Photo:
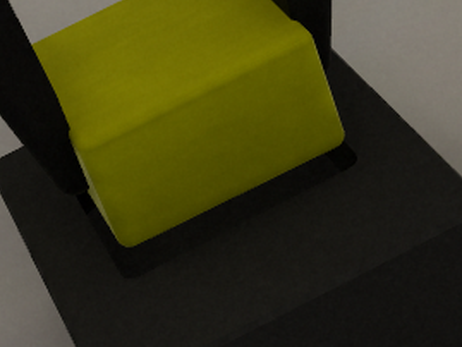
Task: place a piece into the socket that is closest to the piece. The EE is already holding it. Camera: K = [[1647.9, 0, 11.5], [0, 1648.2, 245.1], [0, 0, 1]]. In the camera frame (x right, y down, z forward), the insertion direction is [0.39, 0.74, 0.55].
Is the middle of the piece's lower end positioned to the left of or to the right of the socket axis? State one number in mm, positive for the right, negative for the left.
+0.5

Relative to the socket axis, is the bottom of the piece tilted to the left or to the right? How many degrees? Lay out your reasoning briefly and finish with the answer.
Bottom at (196, 145)
10 mm back along its center line: (169, 76)
If it were straight, that would be at (167, 78)
The difference has a component of 2.2 px to the right
At about 8.74 px/mm, that's 2.2 / 8.74 = 0.3 mm
Its tail end leans asin(0.3 / 10) = 2° that way, so its bottom points to the left
So: left, 2°

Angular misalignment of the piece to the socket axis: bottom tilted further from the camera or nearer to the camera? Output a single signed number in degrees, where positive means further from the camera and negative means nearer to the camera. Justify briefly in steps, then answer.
Bottom at (196, 145)
10 mm back along its center line: (169, 76)
If it were straight, that would be at (167, 78)
The difference has a component of 1.0 px further from the camera
At about 4.38 px/mm, that's 1.0 / 4.38 = 0.2 mm
Its tail end leans asin(0.2 / 10) = 1° that way, so its bottom points nearer to the camera
So: -1

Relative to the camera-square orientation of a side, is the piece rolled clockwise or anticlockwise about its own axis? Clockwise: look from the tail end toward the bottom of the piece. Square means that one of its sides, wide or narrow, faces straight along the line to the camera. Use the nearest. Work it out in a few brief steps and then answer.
Across its bottom, its midline runs from (90, 197) to (303, 93)
Square to the camera, that would run from (86, 189) to (308, 100)
So it's rolled about 8° anticlockwise
So: anticlockwise

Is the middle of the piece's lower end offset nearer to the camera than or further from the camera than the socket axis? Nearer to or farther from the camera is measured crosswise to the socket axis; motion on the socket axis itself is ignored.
nearer

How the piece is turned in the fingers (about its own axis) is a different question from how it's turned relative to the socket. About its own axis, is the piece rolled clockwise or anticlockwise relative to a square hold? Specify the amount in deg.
0°

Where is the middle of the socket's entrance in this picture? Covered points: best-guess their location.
(199, 161)

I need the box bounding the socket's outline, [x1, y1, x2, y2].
[56, 54, 362, 283]

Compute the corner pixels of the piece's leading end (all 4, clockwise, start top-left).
(59, 146), (260, 48), (351, 144), (125, 255)

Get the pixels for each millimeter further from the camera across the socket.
4.6

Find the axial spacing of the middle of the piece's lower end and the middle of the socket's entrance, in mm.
3.7 mm

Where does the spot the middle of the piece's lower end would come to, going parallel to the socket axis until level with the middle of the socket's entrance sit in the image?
(207, 169)
